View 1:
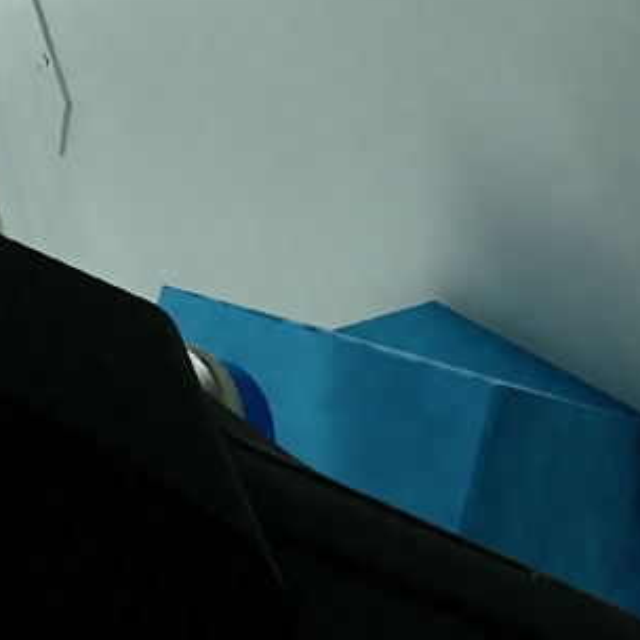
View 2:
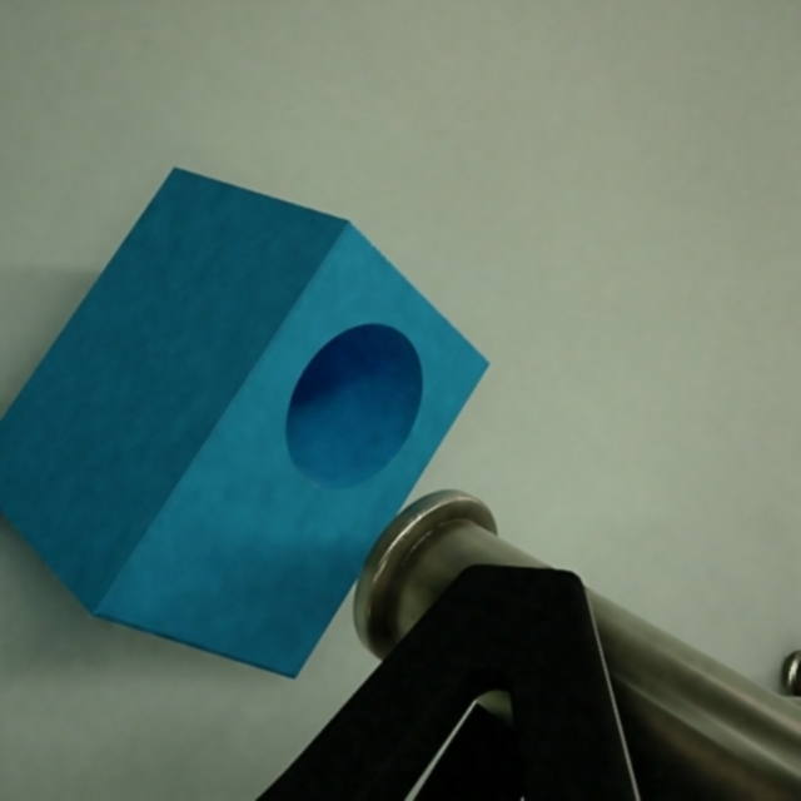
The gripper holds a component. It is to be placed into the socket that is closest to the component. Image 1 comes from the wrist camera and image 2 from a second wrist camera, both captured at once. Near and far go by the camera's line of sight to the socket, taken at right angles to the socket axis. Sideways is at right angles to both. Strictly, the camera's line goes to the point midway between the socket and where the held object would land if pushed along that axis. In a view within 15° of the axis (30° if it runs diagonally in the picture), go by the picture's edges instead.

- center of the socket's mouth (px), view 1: x=207, y=446
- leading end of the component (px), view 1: x=173, y=442
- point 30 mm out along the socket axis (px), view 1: x=63, y=427
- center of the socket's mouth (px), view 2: x=358, y=408
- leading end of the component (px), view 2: x=421, y=572
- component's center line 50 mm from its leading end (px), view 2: x=752, y=788
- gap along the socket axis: 24 mm
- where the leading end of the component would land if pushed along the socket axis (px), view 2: x=318, y=502
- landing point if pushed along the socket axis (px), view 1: x=288, y=457
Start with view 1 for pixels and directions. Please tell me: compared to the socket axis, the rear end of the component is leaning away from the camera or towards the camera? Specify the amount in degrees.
away, 1 degree
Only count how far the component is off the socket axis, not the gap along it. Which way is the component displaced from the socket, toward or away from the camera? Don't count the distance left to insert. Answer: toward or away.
toward
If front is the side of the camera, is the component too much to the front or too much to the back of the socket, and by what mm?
Too much to the front, 17 mm.
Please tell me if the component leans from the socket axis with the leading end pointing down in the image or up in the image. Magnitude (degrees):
0 degrees
